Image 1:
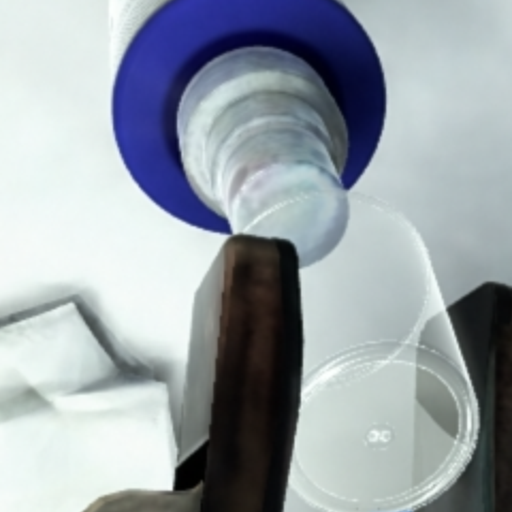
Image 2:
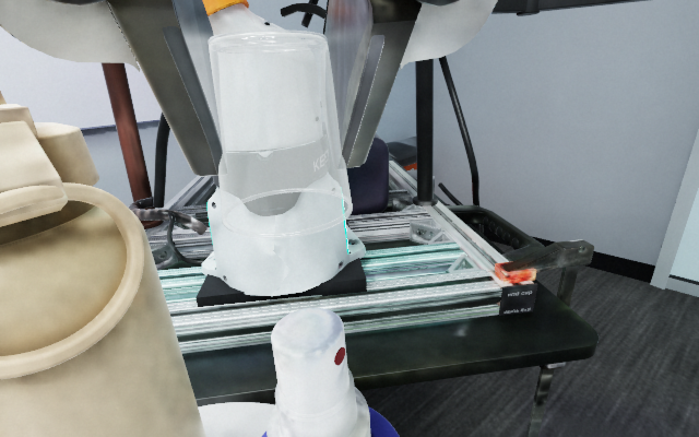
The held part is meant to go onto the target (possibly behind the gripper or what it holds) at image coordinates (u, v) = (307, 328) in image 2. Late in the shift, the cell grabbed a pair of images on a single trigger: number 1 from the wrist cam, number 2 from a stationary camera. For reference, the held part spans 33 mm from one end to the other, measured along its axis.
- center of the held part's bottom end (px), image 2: x=289, y=211
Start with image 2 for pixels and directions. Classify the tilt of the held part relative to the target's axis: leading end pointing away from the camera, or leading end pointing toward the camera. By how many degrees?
1 degree away
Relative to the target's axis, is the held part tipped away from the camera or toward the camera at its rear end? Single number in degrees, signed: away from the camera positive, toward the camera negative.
-1
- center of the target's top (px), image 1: x=291, y=218
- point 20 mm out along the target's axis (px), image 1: x=313, y=275
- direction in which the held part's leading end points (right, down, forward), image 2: [0.04, 0.92, 0.38]
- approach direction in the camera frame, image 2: [0.05, 0.93, 0.37]
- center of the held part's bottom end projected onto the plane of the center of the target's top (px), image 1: x=289, y=203
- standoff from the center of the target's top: 30 mm
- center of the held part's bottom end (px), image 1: x=323, y=291
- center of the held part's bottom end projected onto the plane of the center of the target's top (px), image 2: x=303, y=323
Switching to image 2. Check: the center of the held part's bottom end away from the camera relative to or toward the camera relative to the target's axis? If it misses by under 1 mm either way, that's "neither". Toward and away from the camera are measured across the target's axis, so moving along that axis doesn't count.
away
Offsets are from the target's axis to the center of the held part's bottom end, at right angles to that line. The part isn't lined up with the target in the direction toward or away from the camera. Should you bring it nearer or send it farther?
Nearer
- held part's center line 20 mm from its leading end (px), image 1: x=354, y=372
